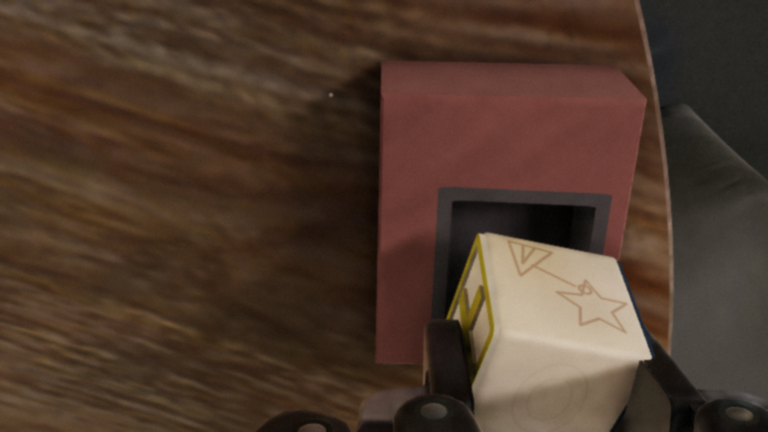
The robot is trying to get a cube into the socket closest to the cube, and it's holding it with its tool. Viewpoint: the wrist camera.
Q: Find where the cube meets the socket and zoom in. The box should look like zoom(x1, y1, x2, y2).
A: zoom(400, 132, 700, 432)
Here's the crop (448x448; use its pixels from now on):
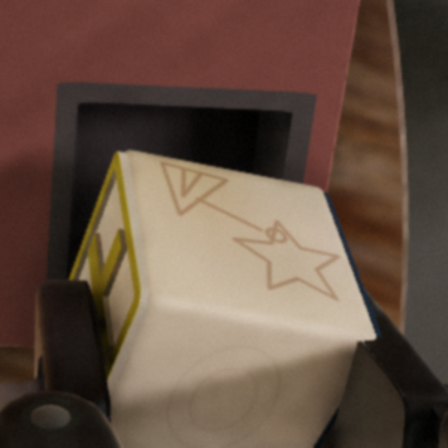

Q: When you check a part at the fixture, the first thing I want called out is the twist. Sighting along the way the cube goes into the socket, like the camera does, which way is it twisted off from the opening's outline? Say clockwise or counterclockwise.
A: clockwise

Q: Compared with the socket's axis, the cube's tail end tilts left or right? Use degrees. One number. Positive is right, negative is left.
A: -4

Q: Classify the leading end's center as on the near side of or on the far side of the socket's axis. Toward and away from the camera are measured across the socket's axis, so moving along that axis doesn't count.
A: Far side

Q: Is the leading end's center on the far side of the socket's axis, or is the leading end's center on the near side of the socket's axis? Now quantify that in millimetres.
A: 1.7 mm to the far side

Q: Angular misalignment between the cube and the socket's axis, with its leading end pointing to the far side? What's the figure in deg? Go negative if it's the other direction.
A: -10

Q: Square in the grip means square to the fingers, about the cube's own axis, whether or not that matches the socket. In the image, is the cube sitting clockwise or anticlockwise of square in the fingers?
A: clockwise

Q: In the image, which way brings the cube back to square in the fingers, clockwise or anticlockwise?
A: anticlockwise
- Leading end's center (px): (189, 241)
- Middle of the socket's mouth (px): (175, 198)
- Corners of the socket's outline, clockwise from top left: (77, 102), (293, 106), (266, 287), (66, 283)
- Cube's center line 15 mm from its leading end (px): (204, 317)
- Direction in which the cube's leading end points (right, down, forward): [0.01, -0.61, 0.79]

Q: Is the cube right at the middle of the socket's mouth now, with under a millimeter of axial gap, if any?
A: No
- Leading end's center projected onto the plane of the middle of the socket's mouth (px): (179, 207)
